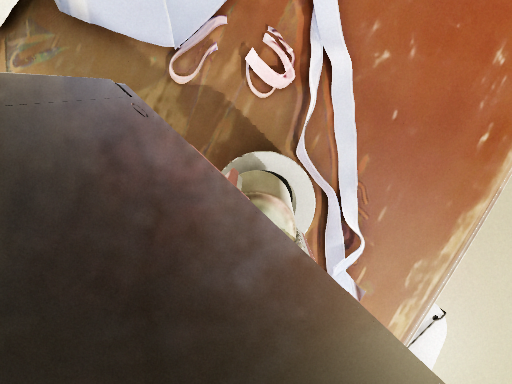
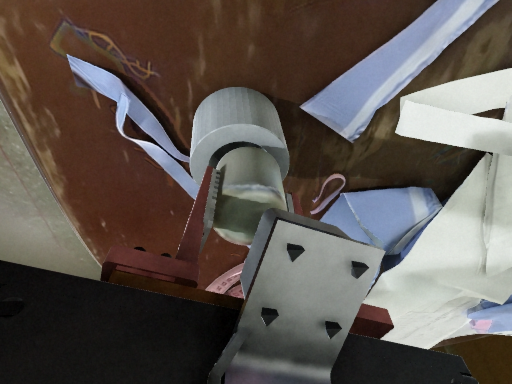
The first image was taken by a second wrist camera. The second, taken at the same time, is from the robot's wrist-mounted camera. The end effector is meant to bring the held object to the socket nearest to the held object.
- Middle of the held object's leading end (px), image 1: [256, 202]
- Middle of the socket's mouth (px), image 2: [240, 167]
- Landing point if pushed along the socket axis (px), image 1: [256, 201]
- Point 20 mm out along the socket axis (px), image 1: [263, 209]
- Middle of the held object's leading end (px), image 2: [247, 174]
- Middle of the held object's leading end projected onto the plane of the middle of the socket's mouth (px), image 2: [247, 167]
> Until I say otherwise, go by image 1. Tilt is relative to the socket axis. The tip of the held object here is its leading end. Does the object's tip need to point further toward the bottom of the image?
Yes
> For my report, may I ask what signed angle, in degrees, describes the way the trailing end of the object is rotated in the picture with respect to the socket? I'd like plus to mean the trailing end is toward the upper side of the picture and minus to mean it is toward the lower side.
-11°
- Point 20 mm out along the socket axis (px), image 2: [242, 190]
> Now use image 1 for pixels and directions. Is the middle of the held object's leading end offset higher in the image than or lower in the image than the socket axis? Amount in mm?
1.6 mm higher
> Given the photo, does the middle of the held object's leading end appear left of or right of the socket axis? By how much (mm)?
3.7 mm left
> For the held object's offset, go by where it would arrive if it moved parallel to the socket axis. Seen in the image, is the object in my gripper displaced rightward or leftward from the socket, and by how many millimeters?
Leftward, 3.7 mm
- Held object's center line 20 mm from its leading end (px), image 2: [248, 193]
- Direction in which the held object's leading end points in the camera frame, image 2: [-0.03, -0.56, 0.83]
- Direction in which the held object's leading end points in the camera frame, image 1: [0.02, -0.30, 0.95]
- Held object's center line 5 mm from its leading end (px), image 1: [256, 205]
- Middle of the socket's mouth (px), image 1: [263, 203]
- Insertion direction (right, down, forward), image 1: [0.01, -0.11, 0.99]
